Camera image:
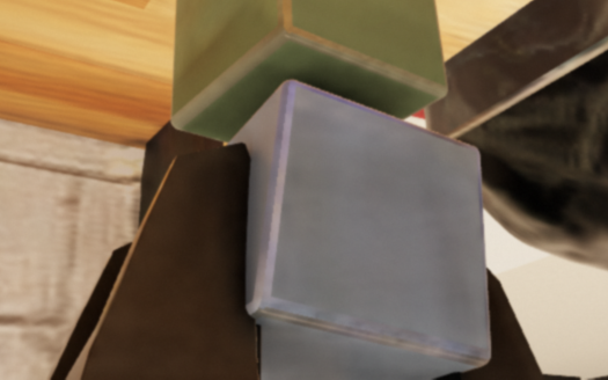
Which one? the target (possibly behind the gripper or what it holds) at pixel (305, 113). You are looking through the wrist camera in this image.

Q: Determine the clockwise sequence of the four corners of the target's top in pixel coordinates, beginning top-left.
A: (165, 128), (287, 29), (453, 97), (318, 171)
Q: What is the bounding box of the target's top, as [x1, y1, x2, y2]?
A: [165, 29, 453, 171]
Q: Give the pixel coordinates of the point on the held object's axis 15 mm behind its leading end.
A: (327, 262)
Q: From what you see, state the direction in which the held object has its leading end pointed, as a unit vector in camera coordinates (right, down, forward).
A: [0.06, -0.84, 0.53]
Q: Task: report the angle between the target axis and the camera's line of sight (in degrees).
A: 61.3
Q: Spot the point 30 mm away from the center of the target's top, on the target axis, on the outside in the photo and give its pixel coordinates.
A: (317, 322)
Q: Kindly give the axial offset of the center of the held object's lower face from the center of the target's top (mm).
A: 7.9
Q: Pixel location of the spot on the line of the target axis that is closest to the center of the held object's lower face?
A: (308, 163)
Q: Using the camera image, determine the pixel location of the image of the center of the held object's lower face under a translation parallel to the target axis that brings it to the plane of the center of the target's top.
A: (325, 112)
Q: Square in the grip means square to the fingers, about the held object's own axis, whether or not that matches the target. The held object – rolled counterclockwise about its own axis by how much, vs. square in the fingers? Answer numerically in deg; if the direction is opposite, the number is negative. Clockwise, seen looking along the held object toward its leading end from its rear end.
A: 1.0
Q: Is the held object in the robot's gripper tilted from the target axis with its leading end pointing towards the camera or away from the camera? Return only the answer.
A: Away
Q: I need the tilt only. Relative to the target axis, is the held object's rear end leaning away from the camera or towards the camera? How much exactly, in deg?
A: 6.6° towards
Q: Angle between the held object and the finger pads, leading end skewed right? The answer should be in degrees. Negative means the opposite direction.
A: -2.9
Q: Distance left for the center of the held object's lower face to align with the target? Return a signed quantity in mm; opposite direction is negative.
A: 2.9
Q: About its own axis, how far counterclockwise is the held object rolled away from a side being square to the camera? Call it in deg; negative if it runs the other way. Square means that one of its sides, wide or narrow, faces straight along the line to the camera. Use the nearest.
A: -30.9
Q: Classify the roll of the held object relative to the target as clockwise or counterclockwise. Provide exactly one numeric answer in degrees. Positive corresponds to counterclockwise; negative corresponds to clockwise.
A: 8.7
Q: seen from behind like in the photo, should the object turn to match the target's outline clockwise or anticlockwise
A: clockwise
